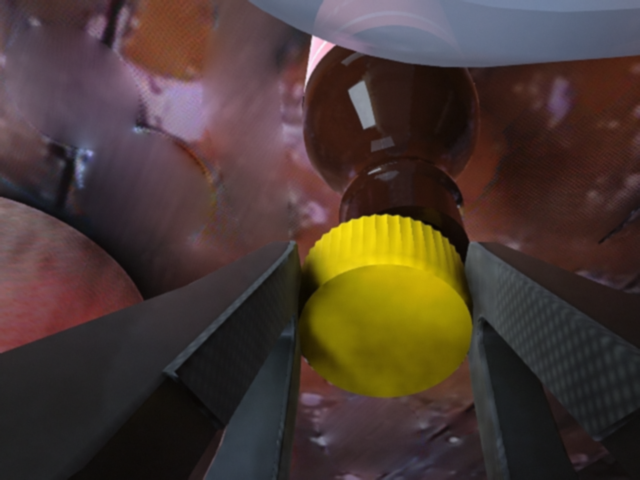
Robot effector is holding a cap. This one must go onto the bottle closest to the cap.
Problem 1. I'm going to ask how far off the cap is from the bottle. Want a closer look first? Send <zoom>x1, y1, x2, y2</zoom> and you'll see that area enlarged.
<zoom>220, 130, 540, 450</zoom>
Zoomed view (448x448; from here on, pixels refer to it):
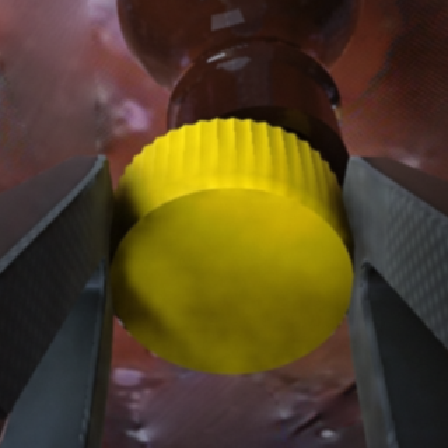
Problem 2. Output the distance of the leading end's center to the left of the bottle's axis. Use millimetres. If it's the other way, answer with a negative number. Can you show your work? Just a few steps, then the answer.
Leading end at (226, 219), bottle at (260, 177)
Gap along the axis ≈ 8.5 mm
Pushed straight on, it lands at (223, 178)
Its miss has a component of 36.8 px left
Scale that way ≈ 7.05 px/mm
Offset = 36.8 / 7.05 = 5.2 mm
So: 5.2
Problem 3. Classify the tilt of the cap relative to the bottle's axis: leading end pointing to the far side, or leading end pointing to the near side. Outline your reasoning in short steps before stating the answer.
If it were straight, the cap would be seen about 44° from end-on
It's seen about 36° from end-on
Its rear end leans 44 - 36 = 8° to the near side, so its leading end points to the far side
So: far side
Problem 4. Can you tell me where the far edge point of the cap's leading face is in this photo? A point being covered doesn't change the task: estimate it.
(235, 306)
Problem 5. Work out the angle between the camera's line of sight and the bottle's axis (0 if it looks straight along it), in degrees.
42°
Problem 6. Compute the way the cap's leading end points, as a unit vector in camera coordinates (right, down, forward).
[0.07, -0.52, 0.85]
